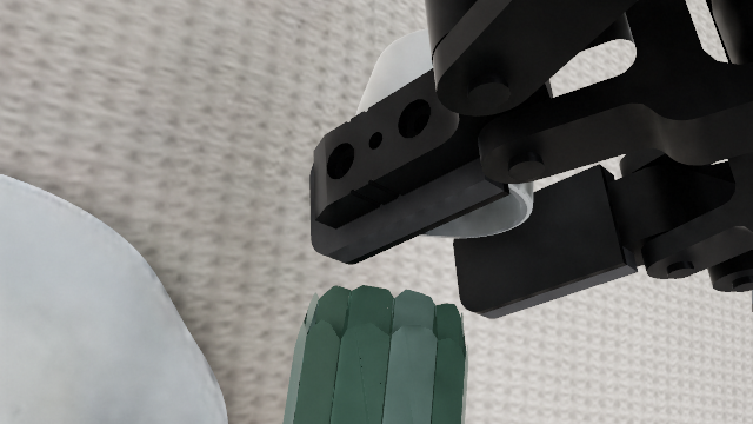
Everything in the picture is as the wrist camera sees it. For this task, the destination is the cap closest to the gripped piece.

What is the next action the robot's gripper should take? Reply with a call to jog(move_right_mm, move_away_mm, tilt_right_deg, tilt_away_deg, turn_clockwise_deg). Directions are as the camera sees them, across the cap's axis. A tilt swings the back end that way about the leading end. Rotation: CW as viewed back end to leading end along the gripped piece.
jog(7.6, -1.8, 0, 2, 0)
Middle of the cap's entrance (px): (435, 206)
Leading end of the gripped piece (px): (387, 307)
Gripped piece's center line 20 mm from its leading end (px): (375, 412)
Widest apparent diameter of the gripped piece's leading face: 154 px
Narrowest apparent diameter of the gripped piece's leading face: 41 px
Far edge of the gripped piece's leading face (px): (387, 326)
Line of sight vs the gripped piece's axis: 75 degrees
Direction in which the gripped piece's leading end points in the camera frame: [0.11, -0.92, 0.38]
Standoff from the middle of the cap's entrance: 21.3 mm
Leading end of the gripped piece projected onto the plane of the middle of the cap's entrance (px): (397, 206)
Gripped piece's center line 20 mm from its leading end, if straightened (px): (376, 412)
